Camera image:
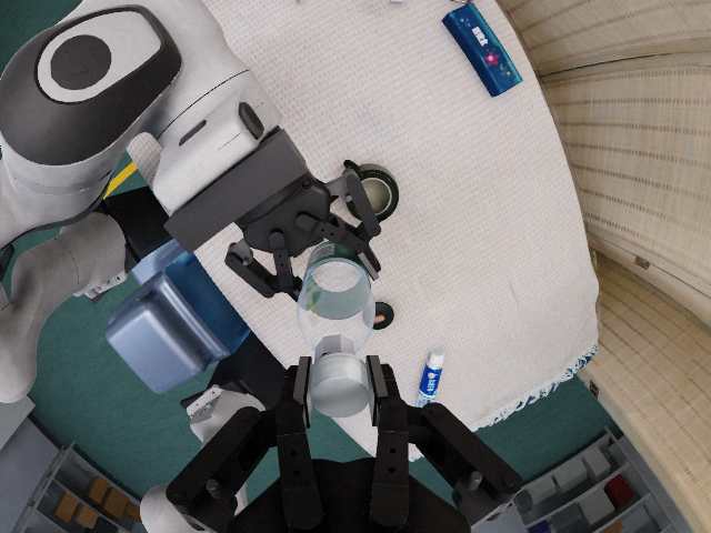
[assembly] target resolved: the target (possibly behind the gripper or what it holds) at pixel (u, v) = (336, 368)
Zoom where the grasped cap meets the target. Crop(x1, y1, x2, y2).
crop(270, 310, 390, 430)
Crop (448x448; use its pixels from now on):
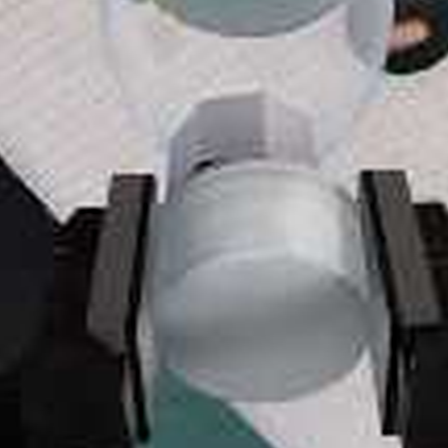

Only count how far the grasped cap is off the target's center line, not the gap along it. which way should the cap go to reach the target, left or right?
left

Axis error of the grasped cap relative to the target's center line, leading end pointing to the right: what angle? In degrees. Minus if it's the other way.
-0.5

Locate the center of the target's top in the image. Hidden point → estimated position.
(247, 218)

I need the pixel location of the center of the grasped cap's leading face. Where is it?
(259, 239)

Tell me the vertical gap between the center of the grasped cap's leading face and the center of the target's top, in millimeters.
6.5 mm

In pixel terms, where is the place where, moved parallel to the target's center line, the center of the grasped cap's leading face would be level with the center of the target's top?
(258, 213)
